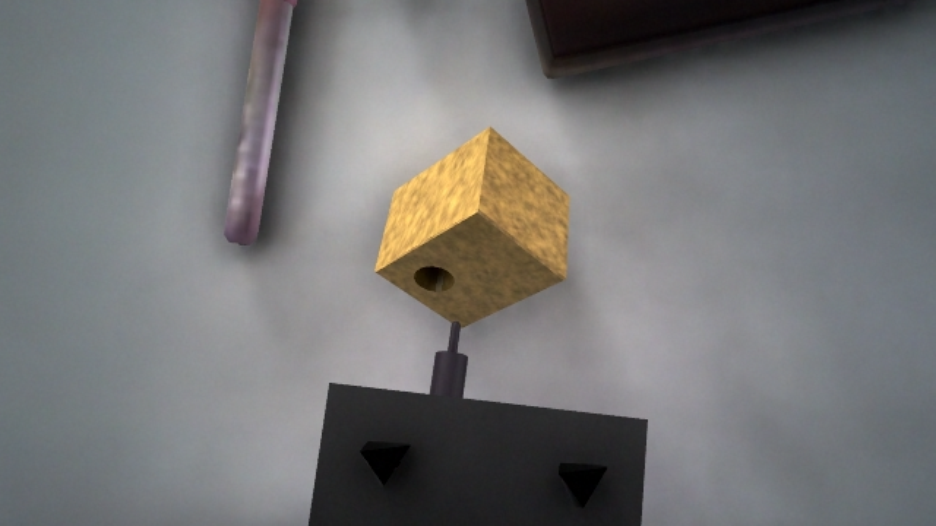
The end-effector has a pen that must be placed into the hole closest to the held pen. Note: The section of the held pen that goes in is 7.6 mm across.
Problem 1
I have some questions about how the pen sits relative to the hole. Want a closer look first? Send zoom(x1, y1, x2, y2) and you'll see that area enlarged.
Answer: zoom(370, 240, 530, 400)
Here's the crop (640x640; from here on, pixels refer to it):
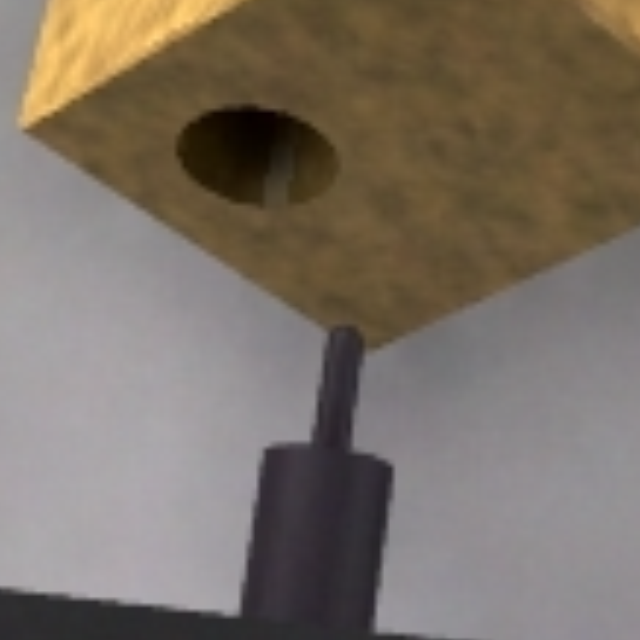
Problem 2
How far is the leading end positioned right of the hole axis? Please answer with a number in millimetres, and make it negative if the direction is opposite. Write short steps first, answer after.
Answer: Leading end at (347, 324), hole at (257, 158)
Gap along the axis ≈ 10.7 mm
Pushed straight in, it lands at (369, 180)
Its miss has a component of 114.3 px right
Scale that way ≈ 16.63 px/mm
Offset = 114.3 / 16.63 = 6.9 mm
Answer: 6.9
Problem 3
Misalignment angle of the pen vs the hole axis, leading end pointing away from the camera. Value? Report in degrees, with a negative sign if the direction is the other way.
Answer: -19
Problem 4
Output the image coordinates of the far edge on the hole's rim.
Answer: (250, 206)
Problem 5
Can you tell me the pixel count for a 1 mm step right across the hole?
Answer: 16.7
